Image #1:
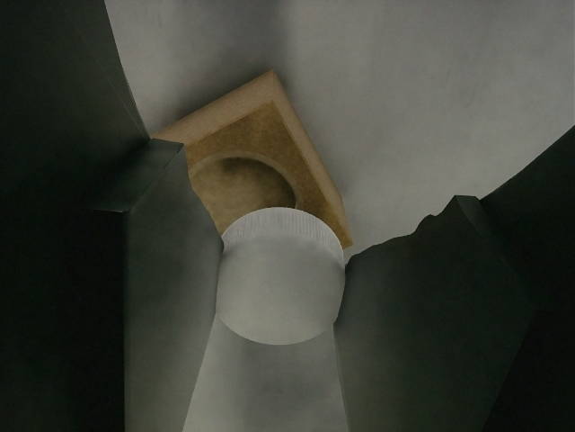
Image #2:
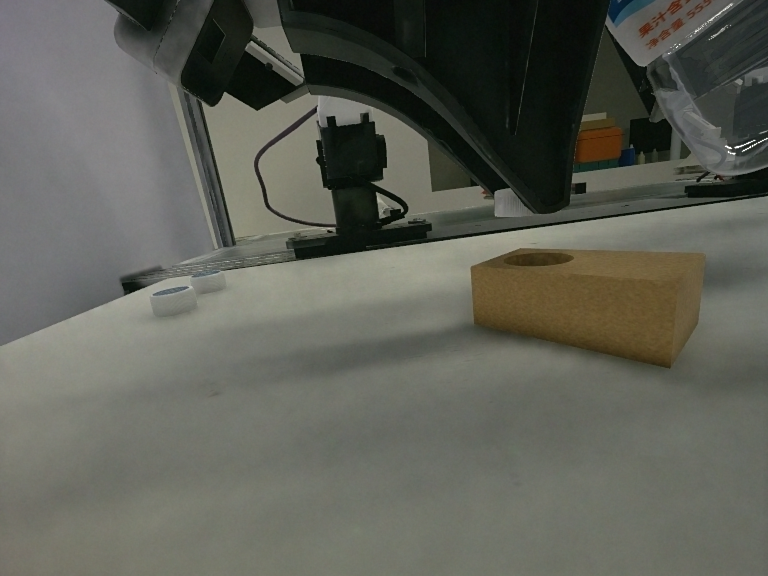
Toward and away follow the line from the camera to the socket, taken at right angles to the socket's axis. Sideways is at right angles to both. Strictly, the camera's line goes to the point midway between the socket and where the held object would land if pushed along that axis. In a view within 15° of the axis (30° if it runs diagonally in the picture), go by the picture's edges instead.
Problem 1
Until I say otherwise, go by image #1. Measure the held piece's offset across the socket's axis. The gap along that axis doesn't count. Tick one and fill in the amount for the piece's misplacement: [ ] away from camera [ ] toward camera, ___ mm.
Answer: Away from camera, 1.3 mm
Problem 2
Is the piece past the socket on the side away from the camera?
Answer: Yes
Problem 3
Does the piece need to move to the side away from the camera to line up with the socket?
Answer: No
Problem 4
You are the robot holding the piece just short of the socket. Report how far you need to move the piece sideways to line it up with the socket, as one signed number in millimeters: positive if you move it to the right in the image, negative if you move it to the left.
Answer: -10.0 mm
